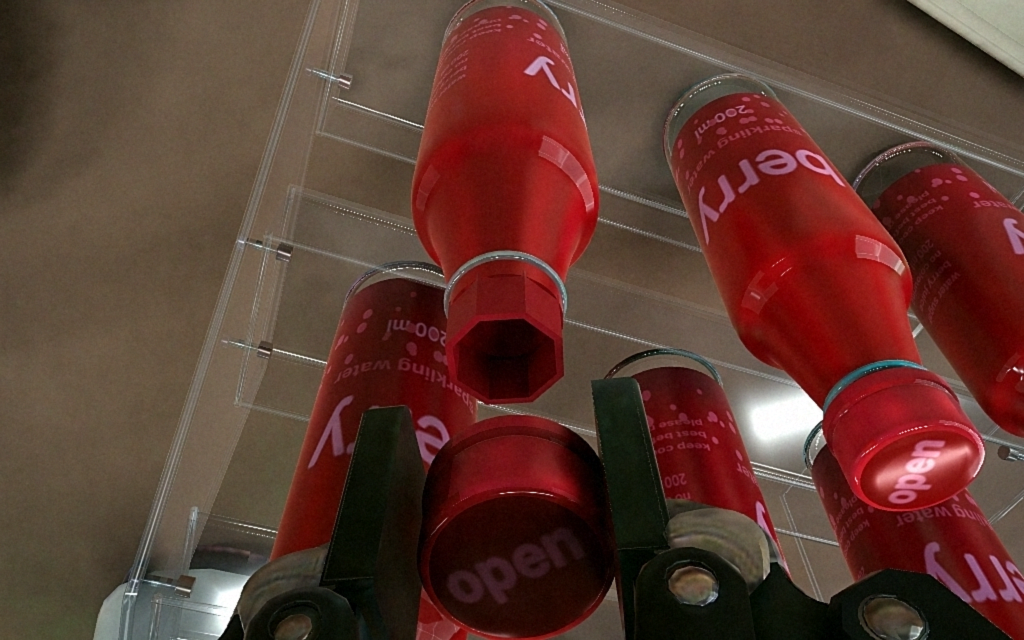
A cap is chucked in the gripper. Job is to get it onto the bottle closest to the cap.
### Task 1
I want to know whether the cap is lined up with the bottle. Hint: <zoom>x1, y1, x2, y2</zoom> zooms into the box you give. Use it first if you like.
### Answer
<zoom>220, 110, 750, 640</zoom>
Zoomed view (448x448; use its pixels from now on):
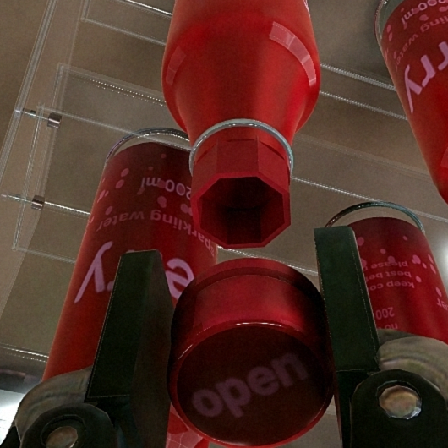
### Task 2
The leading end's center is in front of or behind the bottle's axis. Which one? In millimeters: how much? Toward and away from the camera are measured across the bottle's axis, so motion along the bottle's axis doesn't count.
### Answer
0 mm
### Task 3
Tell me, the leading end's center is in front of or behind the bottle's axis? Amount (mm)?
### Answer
0 mm
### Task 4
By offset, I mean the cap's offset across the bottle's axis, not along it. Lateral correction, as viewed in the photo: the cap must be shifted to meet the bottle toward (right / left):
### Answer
Left
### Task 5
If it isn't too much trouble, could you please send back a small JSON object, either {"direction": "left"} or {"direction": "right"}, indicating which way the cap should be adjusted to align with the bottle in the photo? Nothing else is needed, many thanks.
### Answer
{"direction": "left"}
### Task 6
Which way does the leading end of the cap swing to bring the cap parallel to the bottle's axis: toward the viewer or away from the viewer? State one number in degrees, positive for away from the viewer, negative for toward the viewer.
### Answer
-14
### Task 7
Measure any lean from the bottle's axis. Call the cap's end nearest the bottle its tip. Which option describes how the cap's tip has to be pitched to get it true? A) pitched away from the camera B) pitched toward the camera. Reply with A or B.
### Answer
B
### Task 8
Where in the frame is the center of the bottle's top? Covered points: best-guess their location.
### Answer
[241, 211]
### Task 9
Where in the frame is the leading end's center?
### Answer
[250, 326]
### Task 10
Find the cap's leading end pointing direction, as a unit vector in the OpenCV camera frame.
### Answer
[0.00, -0.38, 0.93]
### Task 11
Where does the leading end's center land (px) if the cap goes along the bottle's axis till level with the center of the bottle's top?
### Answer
[248, 213]
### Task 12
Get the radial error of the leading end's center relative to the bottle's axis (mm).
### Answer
2 mm
